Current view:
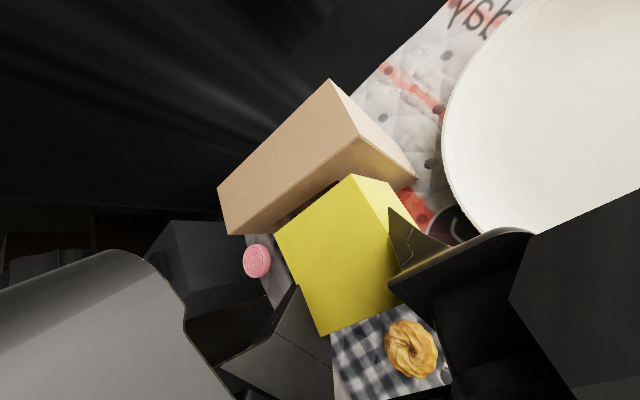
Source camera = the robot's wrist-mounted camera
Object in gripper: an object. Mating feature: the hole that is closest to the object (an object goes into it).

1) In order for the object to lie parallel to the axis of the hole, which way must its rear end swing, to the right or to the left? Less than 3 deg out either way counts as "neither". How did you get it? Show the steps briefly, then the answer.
Leading end at (335, 206)
50 mm back along its center line: (378, 281)
If it were straight, that would be at (370, 285)
The difference has a component of 9.8 px to the right
At about 1.81 px/mm, that's 9.8 / 1.81 = 5.4 mm
Its rear end leans asin(5.4 / 50) = 6° that way, so its leading end points to the left
Answer: Left
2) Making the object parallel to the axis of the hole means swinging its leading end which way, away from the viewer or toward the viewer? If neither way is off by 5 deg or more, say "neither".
neither
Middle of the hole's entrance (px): (326, 208)
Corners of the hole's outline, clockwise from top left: (269, 226), (336, 180), (376, 192), (320, 226)
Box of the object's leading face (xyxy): [272, 172, 387, 234]
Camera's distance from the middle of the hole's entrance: 16.7 cm
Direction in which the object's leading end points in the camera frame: [-0.47, -0.83, 0.30]
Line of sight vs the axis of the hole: 72 deg
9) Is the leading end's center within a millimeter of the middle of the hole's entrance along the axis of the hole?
No
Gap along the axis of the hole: 7.6 mm
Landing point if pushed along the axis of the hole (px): (330, 195)
